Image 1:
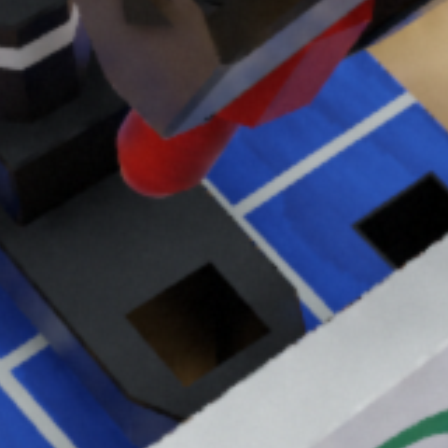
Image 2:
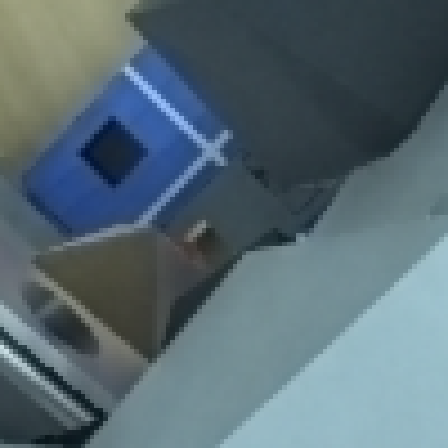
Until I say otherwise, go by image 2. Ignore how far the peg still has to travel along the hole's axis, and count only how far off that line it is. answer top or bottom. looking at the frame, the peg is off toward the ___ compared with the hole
top

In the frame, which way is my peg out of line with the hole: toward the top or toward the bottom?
top

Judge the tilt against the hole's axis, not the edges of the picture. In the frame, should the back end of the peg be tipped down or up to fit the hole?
up
